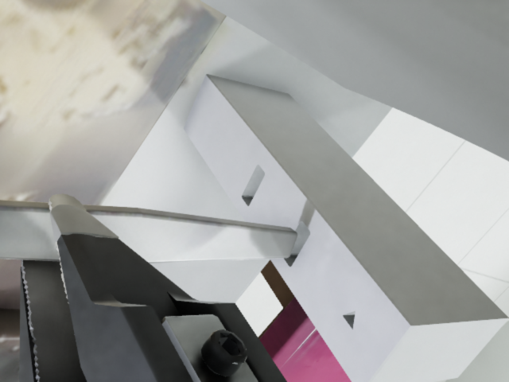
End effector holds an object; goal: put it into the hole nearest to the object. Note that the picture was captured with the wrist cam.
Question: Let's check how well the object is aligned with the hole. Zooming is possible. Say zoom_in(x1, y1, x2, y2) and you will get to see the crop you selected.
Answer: zoom_in(150, 130, 360, 340)
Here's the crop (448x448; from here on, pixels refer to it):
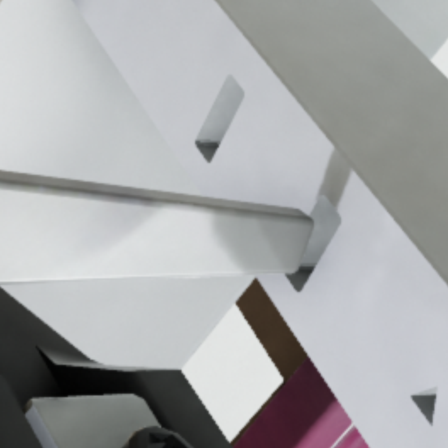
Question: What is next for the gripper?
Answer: Twist the object 15° clockwise, as seen from its back end. Then slide it straight in.
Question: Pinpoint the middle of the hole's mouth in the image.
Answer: (310, 244)
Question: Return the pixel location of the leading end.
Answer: (301, 241)
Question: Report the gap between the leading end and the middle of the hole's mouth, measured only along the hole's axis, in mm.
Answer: 1.6
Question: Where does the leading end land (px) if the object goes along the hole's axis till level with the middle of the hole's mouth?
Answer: (312, 241)
